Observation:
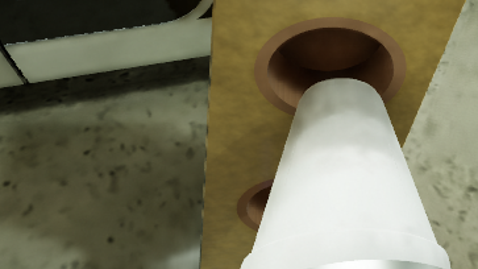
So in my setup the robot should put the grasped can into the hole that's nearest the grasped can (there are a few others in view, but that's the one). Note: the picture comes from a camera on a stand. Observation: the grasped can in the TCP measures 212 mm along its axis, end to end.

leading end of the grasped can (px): (340, 96)
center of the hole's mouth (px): (331, 73)
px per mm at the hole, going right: 4.6
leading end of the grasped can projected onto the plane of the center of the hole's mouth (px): (339, 84)
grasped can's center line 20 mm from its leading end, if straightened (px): (346, 173)
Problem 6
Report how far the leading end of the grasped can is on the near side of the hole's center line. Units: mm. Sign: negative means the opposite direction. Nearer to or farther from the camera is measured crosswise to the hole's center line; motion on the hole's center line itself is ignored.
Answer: -3.7
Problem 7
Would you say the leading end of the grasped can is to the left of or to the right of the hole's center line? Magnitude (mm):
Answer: 1.5 mm right
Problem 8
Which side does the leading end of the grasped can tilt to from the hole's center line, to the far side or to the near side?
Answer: near side
